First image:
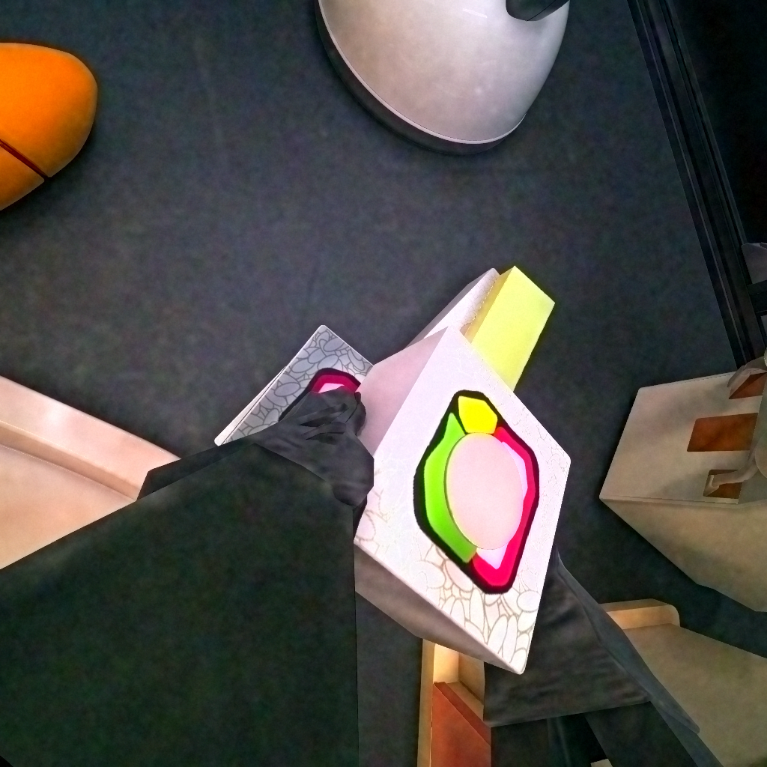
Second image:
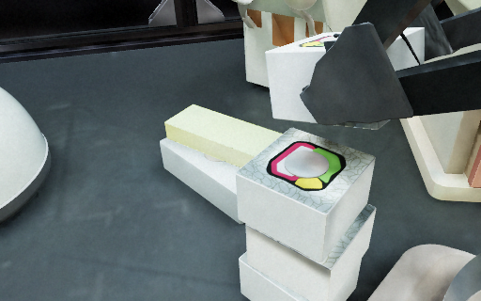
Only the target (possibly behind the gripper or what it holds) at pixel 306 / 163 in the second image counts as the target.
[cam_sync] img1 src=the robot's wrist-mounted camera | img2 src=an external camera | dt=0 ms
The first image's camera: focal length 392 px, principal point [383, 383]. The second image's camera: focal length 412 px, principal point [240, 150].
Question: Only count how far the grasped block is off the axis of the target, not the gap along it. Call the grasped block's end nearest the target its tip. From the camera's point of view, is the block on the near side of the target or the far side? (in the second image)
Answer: The far side.

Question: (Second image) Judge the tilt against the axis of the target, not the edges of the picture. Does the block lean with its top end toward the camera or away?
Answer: away

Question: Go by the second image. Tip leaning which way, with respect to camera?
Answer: Toward the camera.

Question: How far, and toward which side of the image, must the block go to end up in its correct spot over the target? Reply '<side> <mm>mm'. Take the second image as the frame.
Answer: left 12.5mm

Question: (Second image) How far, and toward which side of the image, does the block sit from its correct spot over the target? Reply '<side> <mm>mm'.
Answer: right 12.5mm

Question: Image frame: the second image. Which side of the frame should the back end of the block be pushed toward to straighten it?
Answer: Right

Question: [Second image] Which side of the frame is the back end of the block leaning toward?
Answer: Left
